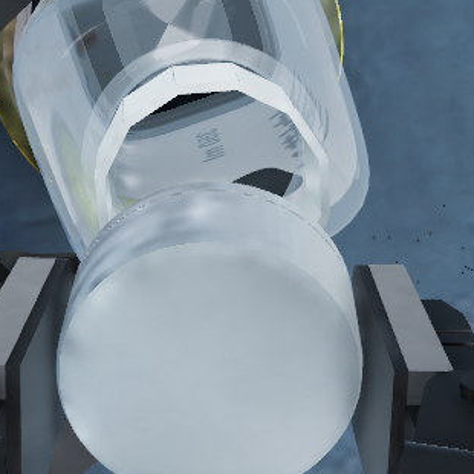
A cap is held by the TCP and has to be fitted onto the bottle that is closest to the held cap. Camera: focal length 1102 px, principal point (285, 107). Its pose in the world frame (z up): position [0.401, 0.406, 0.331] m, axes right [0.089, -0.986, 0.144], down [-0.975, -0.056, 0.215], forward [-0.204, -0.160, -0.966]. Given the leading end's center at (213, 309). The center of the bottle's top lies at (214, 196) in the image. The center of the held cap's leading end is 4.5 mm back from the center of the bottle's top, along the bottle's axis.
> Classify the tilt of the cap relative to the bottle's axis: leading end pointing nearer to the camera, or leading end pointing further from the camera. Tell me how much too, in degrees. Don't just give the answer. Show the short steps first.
If it were straight, the cap would be seen about 23° from end-on
It's seen about 29° from end-on
Its rear end leans 29 - 23 = 6° further from the camera, so its leading end points nearer to the camera
So: nearer, 6 degrees
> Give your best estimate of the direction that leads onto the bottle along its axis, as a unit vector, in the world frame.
[0.00, 0.00, -1.00]
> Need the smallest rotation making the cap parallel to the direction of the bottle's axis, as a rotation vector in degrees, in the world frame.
[5, 7, 0]
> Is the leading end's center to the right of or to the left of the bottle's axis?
left
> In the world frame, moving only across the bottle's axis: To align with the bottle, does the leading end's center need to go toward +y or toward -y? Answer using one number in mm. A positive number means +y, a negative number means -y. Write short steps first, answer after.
Move to the right ≈ 4.0 mm, along [0.29, -0.96, 0.00]
Move further from the camera ≈ -15.2 mm, along [-0.96, -0.29, 0.00]
y: 4.0 × -0.96 + -15.2 × -0.29 = 0.6 mm
So: 0.6
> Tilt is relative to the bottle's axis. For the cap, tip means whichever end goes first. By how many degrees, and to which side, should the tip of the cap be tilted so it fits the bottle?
7° to the left
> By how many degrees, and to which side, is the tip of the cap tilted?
7° to the right
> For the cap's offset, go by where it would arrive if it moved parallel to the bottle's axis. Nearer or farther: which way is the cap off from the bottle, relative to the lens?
Farther
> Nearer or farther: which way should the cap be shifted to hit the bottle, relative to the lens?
Nearer
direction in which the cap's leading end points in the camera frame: [-0.04, -0.32, 0.95]
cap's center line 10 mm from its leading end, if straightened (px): (219, 338)
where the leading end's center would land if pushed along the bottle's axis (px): (210, 297)
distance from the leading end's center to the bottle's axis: 15.7 mm
